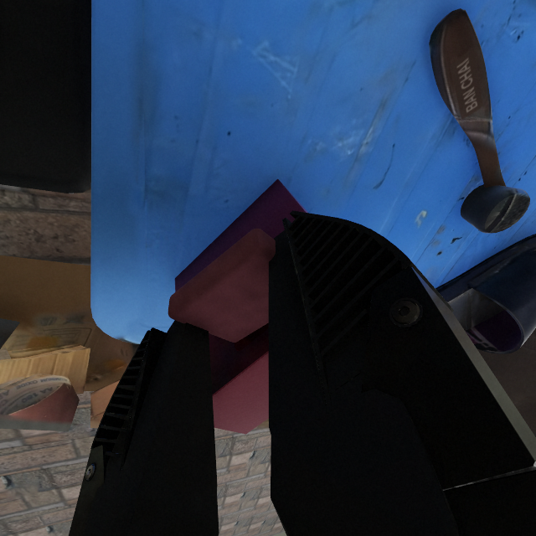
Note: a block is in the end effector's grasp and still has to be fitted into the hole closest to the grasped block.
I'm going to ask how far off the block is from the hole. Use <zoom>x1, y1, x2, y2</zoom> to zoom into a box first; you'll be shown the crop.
<zoom>190, 190, 440, 440</zoom>
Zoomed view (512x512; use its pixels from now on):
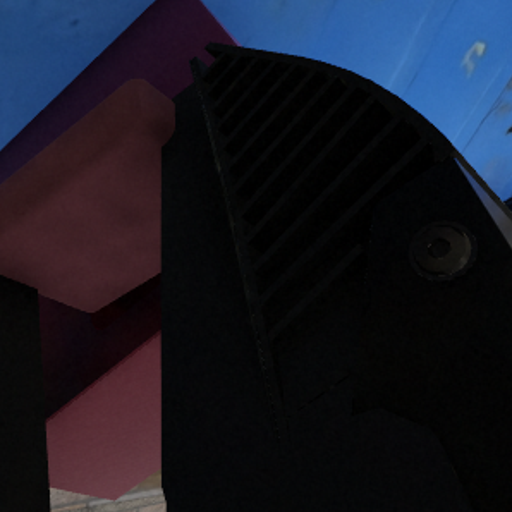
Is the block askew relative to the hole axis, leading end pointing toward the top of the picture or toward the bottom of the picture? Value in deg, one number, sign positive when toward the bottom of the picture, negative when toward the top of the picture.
-3
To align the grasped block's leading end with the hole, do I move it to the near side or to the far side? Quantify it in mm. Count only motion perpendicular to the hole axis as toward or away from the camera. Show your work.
Leading end at (172, 246), hole at (173, 237)
Gap along the axis ≈ 6.3 mm
Pushed straight in, it lands at (189, 257)
Its miss has a component of 24.1 px to the near side
Scale that way ≈ 3.03 px/mm
Offset = 24.1 / 3.03 = 8.0 mm
Answer: 8.0 mm to the far side
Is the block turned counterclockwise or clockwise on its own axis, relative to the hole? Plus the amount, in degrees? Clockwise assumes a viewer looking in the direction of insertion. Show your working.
Across its leading end, its midline runs from (91, 296) to (267, 187)
Matched to the hole, that would run from (94, 316) to (258, 168)
So it's rolled about 12° clockwise
Answer: 12 degrees clockwise
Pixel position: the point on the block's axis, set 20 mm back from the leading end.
(106, 210)
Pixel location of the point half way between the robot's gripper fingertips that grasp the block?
(91, 168)
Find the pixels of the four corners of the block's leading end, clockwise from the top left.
(90, 276), (260, 166), (275, 208), (92, 317)
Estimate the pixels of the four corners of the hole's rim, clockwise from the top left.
(82, 281), (252, 137), (284, 183), (95, 336)
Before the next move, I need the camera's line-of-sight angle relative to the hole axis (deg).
47
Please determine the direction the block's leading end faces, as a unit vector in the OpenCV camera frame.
[0.66, 0.44, 0.61]
